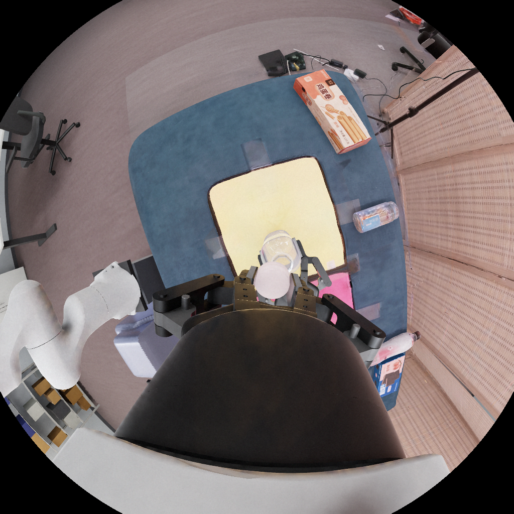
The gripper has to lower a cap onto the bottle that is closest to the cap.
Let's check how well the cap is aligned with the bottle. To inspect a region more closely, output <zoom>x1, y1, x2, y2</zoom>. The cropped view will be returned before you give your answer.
<zoom>230, 230, 330, 330</zoom>
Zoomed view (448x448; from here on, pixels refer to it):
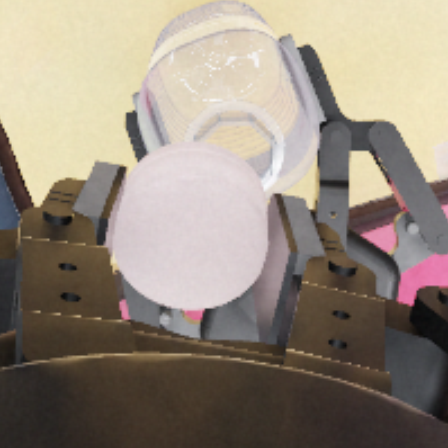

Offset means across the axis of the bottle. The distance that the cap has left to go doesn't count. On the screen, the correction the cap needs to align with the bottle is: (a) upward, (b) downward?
(b) downward

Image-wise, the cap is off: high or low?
High

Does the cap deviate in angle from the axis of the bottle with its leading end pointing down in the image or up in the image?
up

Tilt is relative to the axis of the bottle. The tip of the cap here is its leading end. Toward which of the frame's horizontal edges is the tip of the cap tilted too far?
Toward the top edge
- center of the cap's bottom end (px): [193, 208]
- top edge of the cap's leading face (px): [194, 140]
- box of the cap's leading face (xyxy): [120, 141, 266, 270]
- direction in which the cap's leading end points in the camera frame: [0.12, -0.38, 0.92]
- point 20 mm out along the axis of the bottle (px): [239, 182]

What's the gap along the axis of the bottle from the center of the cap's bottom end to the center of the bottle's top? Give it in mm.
Unclear at this size: probably 58 to 85 mm. A closer look would settle it.
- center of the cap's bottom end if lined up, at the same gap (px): [250, 244]
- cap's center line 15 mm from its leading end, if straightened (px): [193, 231]
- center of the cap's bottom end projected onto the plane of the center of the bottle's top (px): [193, 135]
